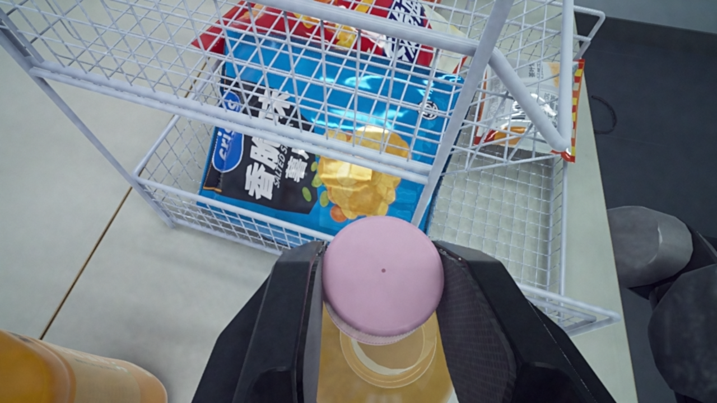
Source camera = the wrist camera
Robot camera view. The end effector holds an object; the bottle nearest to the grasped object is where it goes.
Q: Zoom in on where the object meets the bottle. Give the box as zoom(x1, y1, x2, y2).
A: zoom(220, 153, 470, 403)
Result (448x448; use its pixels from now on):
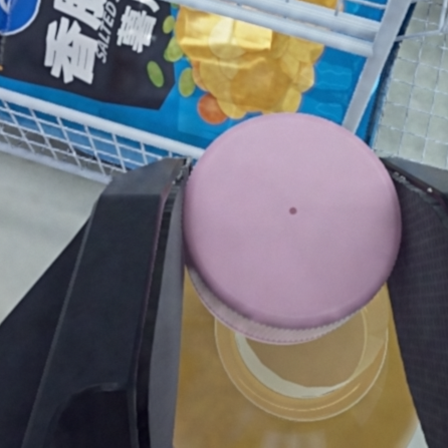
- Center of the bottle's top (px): [313, 305]
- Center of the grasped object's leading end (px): [280, 242]
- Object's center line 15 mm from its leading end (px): [290, 217]
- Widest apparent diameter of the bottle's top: 159 px
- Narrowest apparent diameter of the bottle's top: 147 px
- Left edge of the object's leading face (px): [184, 241]
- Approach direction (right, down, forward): [-0.04, 0.49, 0.87]
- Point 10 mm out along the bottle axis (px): [322, 291]
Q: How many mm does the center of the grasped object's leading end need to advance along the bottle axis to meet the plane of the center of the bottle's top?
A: Unclear when looking along the axis: roughly 1 to 13 mm. A side view would help.
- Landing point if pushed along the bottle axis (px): [275, 258]
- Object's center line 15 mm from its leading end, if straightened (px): [289, 210]
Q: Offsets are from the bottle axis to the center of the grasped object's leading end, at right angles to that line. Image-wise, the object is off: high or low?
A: High
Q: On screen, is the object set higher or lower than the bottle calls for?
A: higher
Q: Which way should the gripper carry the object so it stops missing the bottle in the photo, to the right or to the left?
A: It should carry it to the right.
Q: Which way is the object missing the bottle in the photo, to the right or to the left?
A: It's missing it to the left.
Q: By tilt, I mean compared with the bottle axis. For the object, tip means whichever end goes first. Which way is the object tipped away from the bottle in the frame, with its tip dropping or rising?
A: rising
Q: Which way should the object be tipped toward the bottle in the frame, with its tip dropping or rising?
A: dropping
